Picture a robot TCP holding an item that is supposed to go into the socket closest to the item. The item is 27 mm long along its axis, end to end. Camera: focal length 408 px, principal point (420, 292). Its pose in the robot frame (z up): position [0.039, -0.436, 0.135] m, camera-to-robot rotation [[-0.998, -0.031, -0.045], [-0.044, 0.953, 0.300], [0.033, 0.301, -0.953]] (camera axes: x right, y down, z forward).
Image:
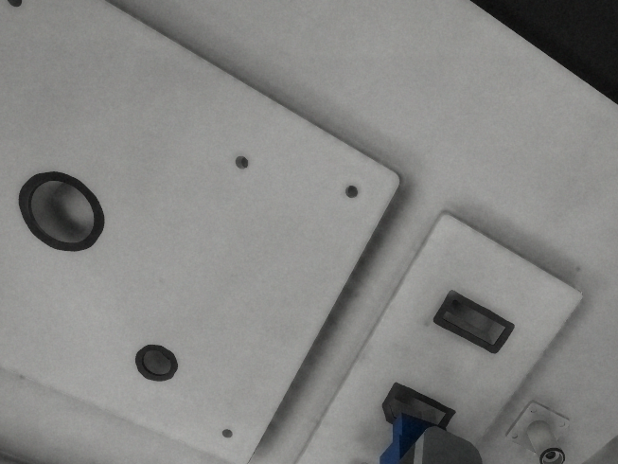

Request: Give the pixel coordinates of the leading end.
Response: (418, 427)

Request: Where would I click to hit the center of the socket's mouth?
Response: (415, 413)

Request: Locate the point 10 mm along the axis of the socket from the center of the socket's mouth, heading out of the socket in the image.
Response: (416, 432)

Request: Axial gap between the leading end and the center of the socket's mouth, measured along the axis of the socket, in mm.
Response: 4 mm

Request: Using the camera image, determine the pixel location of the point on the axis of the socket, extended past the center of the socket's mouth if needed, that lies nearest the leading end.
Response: (415, 420)

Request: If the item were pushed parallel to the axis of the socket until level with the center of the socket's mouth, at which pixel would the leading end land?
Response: (417, 420)

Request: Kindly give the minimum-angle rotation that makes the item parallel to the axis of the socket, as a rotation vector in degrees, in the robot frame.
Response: [16, 2, 0]

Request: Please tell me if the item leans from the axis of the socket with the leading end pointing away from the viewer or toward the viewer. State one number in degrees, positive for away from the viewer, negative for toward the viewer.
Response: -16

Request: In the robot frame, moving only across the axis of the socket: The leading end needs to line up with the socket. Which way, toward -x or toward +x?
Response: +x

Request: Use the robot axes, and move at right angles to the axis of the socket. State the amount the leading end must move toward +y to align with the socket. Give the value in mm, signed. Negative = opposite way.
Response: -3

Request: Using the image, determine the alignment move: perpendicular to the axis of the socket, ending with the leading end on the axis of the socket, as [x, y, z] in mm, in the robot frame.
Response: [0.9, -2.6, 0.0]

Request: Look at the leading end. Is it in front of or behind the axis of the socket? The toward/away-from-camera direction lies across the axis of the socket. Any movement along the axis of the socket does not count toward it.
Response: behind

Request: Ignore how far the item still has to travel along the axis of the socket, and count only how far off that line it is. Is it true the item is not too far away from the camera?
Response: No

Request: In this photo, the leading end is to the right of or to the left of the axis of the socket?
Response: right

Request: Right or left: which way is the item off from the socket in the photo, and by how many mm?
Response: Right, 1 mm
